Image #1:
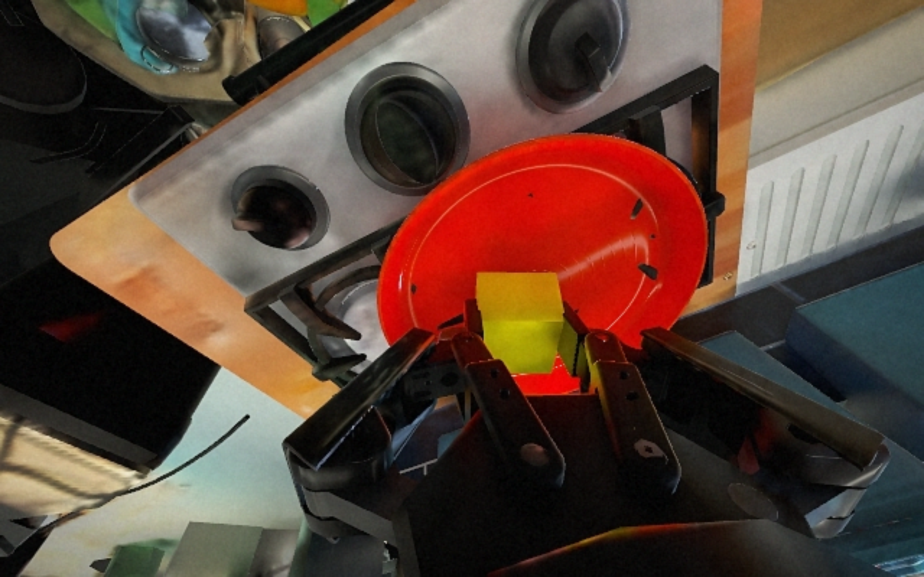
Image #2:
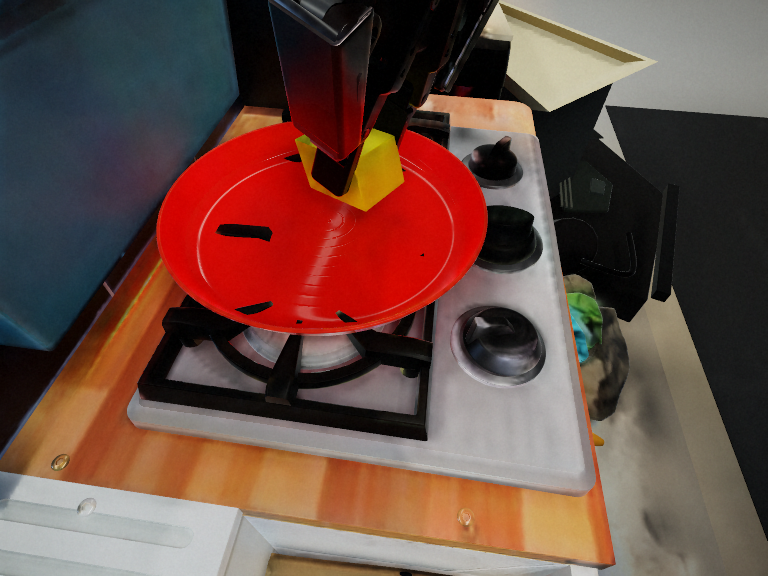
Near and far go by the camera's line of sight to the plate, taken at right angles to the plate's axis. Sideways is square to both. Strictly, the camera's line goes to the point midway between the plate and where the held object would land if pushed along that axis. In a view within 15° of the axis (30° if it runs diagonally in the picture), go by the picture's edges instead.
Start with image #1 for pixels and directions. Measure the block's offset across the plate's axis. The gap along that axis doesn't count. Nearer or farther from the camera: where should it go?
farther

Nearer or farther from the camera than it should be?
nearer

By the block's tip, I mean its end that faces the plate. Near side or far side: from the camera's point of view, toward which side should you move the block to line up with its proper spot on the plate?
Far side

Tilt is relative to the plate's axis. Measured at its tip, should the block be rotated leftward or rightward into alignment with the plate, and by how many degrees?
Leftward, 6°

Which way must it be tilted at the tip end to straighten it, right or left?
left

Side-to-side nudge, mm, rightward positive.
13.4 mm
